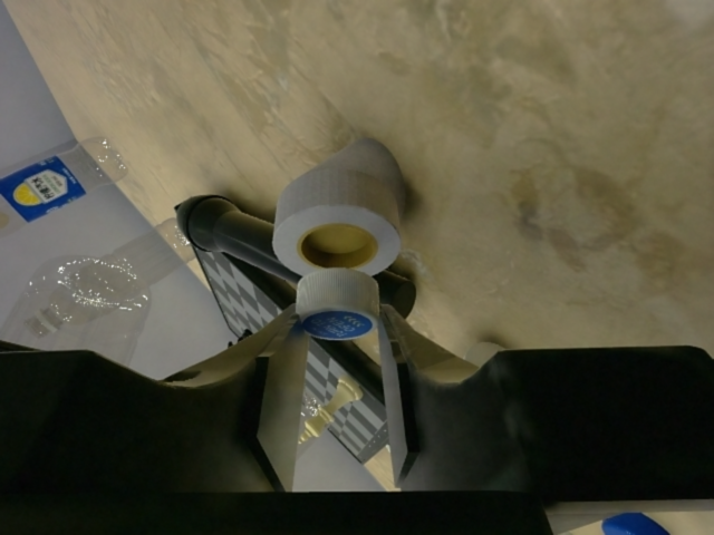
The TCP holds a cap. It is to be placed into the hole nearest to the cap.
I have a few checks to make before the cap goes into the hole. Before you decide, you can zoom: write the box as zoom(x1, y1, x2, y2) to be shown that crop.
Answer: zoom(240, 160, 460, 380)
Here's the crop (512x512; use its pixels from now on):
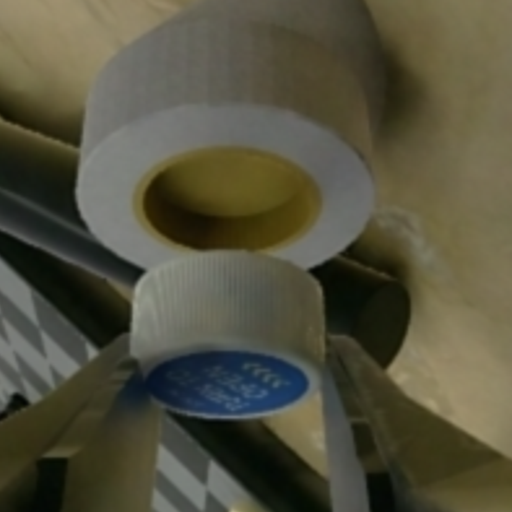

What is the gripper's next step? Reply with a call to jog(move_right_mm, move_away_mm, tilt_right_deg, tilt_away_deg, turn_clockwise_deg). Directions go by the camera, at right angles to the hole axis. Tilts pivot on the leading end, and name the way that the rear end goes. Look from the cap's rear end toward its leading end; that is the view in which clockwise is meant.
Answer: jog(-0.2, 9.0, 1, -2, 0)

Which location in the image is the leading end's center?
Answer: (229, 297)

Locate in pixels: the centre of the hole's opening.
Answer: (227, 207)

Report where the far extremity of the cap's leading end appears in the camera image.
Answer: (229, 338)

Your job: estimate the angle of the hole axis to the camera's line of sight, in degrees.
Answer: 53.7°

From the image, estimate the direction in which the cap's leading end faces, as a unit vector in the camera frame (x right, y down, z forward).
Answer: [-0.01, -0.85, 0.53]

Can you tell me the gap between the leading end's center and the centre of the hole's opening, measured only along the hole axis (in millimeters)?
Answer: 24.6 mm

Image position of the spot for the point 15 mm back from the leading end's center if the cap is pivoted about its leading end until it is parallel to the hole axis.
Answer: (229, 382)

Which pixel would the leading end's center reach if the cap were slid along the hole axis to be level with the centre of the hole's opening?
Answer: (228, 177)
